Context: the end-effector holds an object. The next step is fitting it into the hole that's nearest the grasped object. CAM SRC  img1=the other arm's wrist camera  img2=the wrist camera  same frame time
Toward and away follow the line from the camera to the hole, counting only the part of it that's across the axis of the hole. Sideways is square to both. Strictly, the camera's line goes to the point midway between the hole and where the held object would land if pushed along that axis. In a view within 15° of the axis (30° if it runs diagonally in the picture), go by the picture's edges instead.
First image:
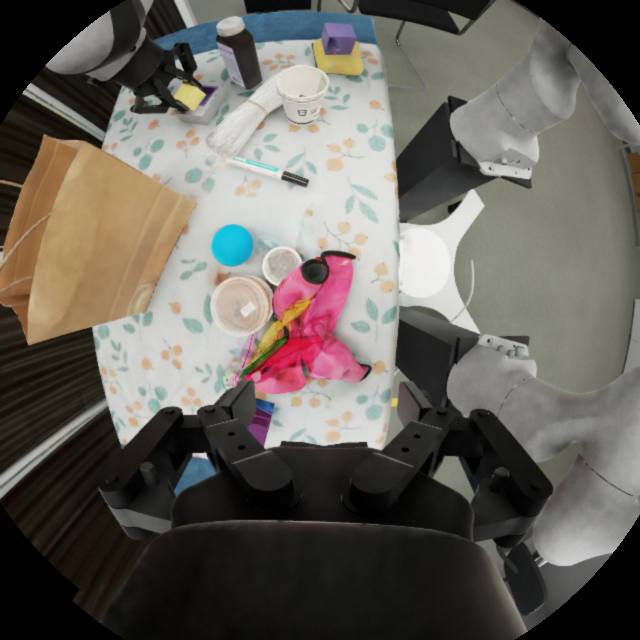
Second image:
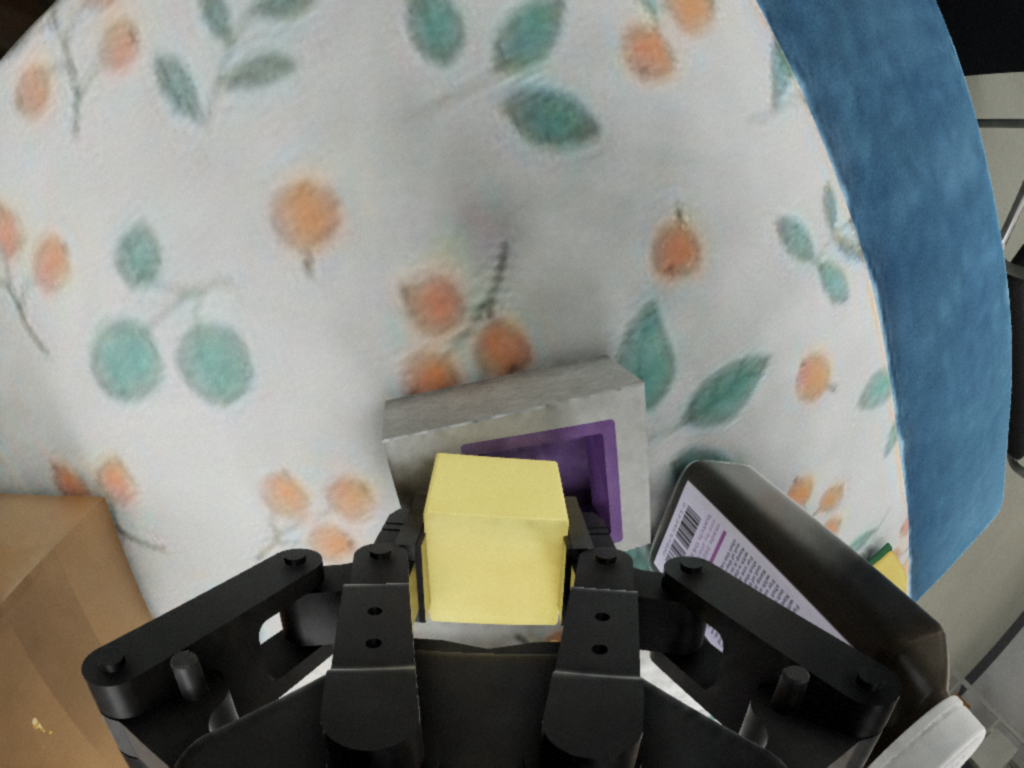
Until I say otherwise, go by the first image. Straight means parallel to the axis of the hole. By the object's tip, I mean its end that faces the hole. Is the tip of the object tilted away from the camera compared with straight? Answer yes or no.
yes
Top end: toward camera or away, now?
toward
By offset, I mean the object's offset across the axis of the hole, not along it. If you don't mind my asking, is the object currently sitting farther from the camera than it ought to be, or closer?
closer
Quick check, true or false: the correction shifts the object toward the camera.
False
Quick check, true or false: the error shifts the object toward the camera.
True
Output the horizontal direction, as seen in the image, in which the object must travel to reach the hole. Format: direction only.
right
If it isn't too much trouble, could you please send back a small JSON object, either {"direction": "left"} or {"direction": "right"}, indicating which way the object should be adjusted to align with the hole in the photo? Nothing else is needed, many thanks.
{"direction": "right"}
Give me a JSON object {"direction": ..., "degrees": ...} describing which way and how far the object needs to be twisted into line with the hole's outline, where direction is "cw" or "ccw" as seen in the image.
{"direction": "ccw", "degrees": 10}
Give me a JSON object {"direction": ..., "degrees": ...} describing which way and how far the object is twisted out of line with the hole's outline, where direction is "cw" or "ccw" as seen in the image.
{"direction": "cw", "degrees": 10}
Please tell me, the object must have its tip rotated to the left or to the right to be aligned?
To the left.
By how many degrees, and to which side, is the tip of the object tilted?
10° to the right
